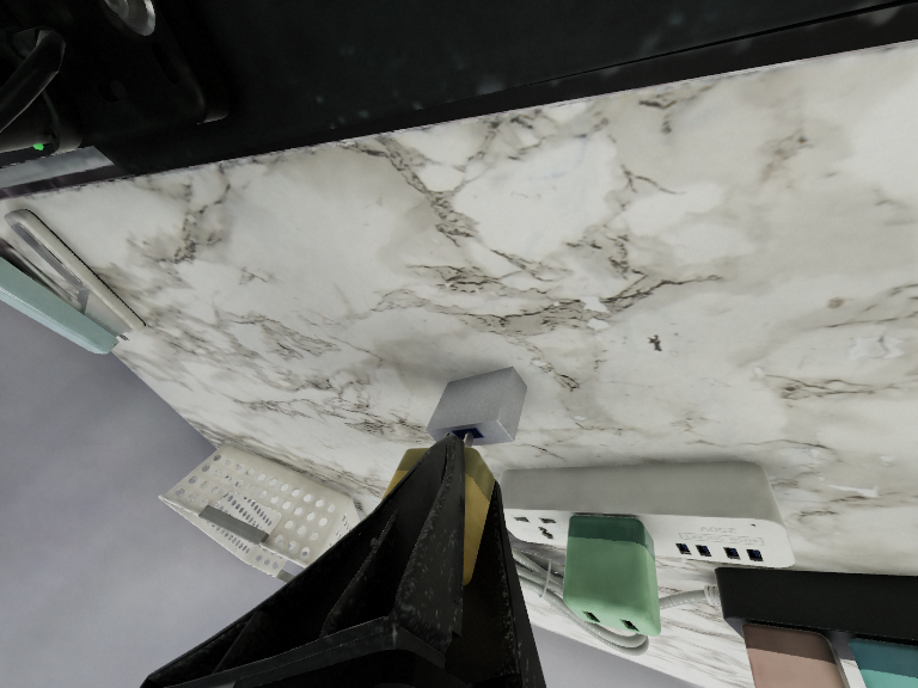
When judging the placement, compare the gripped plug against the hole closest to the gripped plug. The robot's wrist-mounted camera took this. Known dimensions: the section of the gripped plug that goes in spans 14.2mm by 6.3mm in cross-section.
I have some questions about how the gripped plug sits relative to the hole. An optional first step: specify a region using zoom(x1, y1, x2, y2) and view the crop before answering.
zoom(410, 370, 530, 490)
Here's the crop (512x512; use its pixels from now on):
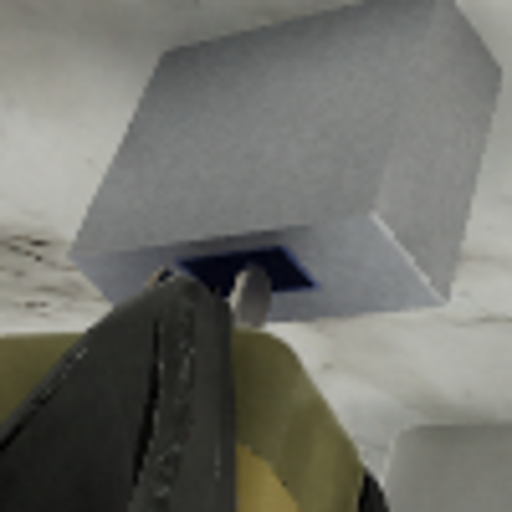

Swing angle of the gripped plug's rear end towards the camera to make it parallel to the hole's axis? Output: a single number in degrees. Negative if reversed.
-2

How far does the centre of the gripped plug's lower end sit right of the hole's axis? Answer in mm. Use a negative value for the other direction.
-3

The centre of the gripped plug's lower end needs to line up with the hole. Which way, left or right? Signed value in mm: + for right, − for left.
3
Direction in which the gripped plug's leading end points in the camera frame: [0.30, -0.62, 0.73]
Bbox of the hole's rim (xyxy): [180, 247, 314, 298]
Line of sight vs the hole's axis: 59°
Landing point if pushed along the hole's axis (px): (219, 264)
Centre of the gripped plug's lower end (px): (215, 274)
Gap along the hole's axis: 2 mm
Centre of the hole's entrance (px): (246, 273)
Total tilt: 2°
